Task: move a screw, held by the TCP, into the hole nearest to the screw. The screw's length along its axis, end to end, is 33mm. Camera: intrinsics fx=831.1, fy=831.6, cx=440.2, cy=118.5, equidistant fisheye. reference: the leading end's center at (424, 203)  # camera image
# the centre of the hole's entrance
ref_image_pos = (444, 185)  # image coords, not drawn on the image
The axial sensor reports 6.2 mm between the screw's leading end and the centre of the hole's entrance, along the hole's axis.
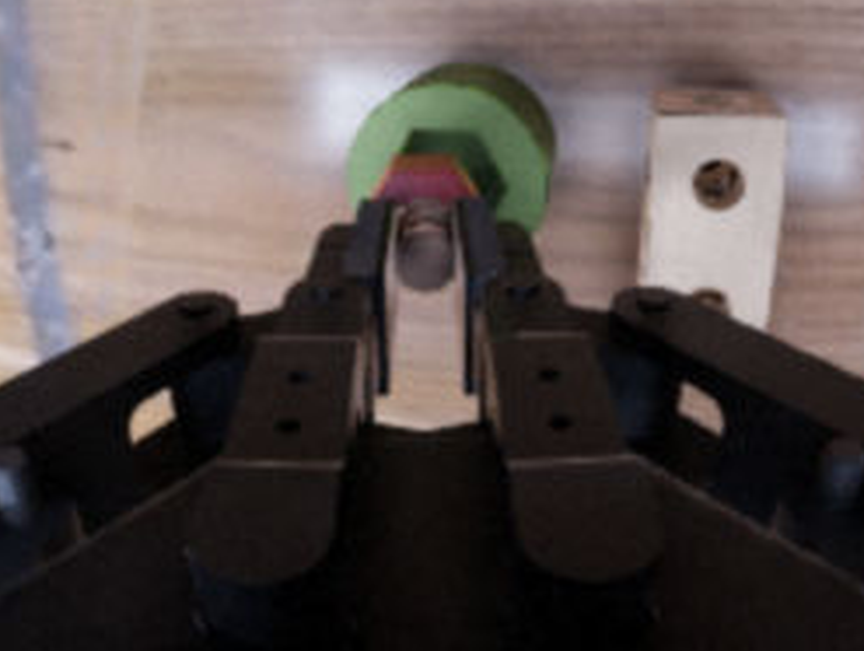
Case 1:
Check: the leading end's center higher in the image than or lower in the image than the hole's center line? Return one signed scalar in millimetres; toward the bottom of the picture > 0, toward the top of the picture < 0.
2.5

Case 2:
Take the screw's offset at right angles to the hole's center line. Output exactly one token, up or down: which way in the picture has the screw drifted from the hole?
down

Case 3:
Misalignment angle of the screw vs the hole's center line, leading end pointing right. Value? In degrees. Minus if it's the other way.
-13
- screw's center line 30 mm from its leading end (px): (424, 258)
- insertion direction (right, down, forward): [0.20, -0.22, 0.95]
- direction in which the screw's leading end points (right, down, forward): [-0.02, -0.24, 0.97]
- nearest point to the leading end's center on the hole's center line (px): (438, 193)
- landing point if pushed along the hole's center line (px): (430, 194)
